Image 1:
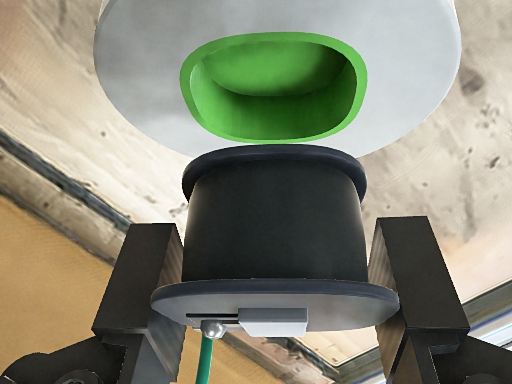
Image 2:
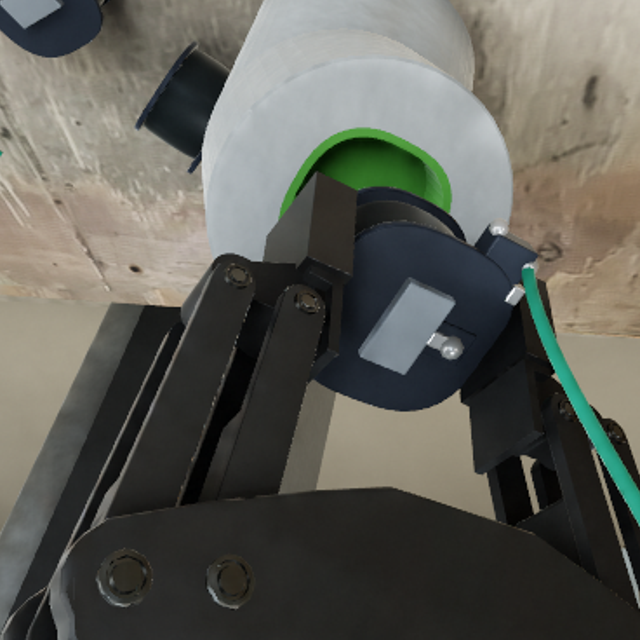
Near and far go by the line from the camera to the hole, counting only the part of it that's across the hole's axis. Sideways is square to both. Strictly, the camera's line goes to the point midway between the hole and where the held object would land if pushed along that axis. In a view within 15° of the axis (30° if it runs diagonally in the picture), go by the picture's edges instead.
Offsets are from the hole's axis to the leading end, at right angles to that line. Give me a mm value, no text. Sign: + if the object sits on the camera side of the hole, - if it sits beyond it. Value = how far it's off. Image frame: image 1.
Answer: 2
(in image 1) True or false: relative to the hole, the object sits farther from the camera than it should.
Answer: False
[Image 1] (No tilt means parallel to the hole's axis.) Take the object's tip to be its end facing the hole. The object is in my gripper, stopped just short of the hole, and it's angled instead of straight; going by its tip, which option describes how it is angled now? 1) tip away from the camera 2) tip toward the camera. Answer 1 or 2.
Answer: 1
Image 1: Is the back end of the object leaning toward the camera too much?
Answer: Yes
